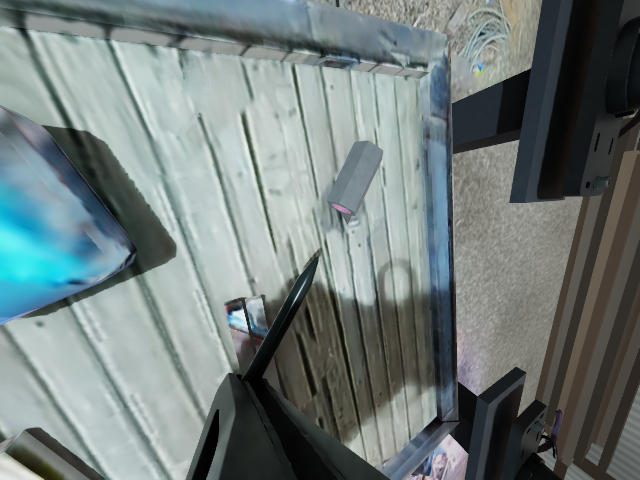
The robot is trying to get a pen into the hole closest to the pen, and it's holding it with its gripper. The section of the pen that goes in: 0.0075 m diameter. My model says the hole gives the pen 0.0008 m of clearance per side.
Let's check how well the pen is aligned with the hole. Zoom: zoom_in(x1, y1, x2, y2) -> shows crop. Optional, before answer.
zoom_in(240, 150, 390, 300)
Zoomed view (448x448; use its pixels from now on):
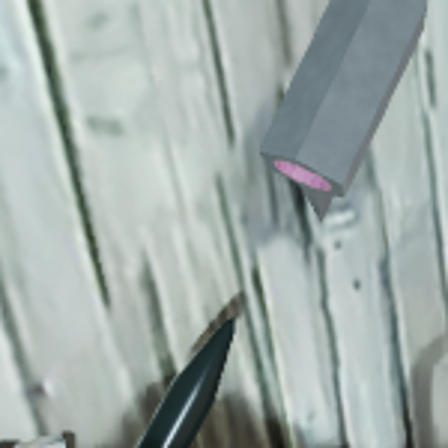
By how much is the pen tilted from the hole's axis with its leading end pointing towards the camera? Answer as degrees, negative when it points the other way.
-5
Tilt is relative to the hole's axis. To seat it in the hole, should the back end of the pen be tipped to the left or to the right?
right
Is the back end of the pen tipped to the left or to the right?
left
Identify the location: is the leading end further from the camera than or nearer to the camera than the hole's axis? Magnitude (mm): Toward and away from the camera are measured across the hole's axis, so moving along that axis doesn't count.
Can't tell exactly from this view: somewhere between 12 mm nearer and 2 mm nearer. A closer look or another angle would help.
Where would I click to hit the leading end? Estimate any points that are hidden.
x=234, y=315
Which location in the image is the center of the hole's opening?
x=302, y=175
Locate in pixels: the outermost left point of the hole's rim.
x=277, y=164
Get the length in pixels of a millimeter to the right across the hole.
5.9
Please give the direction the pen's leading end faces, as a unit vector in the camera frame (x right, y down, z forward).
[0.48, -0.87, 0.11]
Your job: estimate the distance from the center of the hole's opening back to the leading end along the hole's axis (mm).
26 mm
